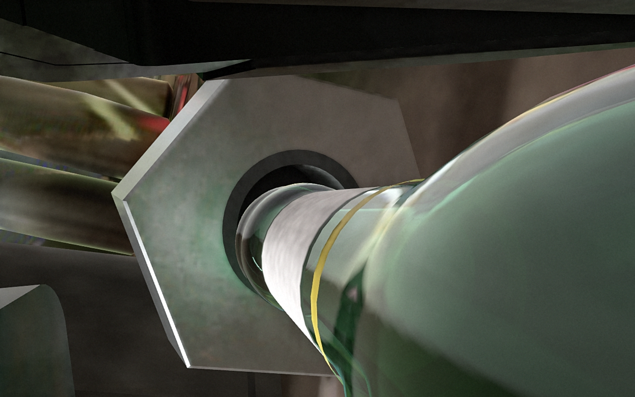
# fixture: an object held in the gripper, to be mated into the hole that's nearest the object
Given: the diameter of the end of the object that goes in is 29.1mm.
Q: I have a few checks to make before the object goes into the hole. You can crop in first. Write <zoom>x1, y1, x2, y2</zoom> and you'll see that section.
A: <zoom>120, 17, 500, 397</zoom>
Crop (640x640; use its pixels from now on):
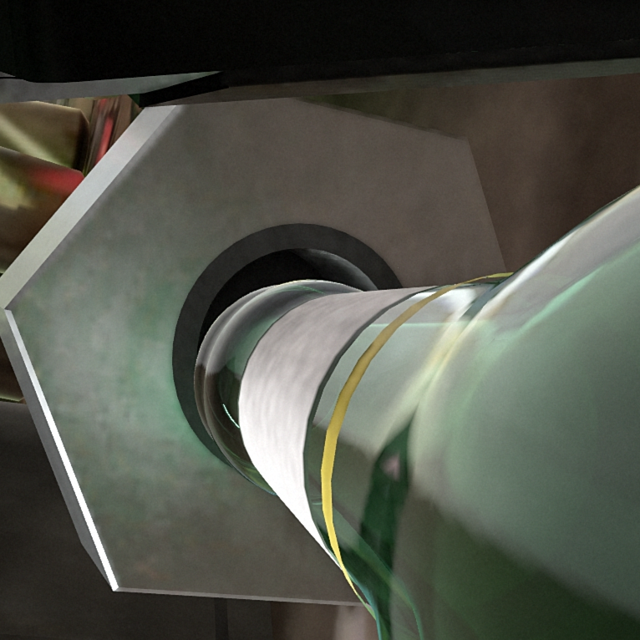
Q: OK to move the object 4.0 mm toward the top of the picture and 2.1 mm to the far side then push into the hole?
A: Yes. It's already straight, so go ahead.
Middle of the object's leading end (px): (279, 376)
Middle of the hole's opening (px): (299, 354)
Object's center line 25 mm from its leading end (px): (346, 403)
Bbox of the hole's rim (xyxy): [196, 248, 395, 458]
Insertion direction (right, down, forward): [-0.38, -0.08, 0.92]
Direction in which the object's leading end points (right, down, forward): [-0.37, -0.08, 0.92]
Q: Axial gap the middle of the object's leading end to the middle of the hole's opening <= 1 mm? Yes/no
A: Yes
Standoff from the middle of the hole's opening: 0.7 mm
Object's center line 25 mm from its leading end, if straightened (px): (347, 403)
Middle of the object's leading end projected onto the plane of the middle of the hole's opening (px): (277, 375)
